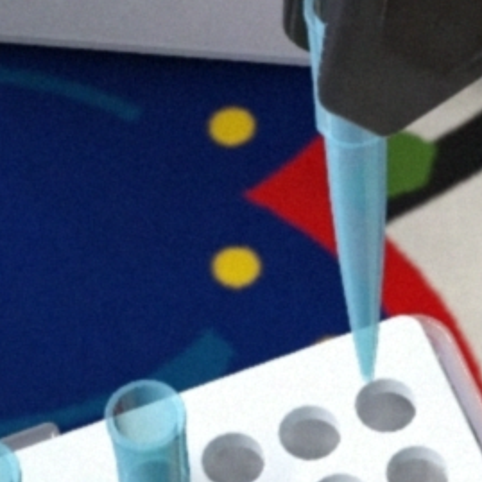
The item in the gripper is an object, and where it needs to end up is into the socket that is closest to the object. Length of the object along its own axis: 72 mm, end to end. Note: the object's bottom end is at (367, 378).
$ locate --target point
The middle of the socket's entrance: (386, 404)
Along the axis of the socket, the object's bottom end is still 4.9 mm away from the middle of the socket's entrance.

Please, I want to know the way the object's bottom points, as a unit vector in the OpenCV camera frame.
[-0.01, 0.56, 0.83]

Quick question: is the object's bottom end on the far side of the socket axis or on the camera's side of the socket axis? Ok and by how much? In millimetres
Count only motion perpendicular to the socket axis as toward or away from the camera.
1.3 mm to the far side

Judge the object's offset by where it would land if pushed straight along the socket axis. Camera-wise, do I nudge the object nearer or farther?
nearer

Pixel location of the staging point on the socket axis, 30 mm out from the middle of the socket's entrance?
(385, 286)

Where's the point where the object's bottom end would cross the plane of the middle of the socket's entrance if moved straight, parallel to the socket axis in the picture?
(368, 396)

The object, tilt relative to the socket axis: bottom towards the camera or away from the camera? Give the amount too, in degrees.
6 deg towards

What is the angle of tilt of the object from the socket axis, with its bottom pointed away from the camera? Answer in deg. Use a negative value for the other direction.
-6

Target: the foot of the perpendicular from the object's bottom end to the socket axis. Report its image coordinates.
(386, 386)

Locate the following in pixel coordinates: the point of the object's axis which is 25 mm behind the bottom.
(361, 260)

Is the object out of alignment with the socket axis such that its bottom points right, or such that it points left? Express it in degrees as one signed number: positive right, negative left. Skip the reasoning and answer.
1

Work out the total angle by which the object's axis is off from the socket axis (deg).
6
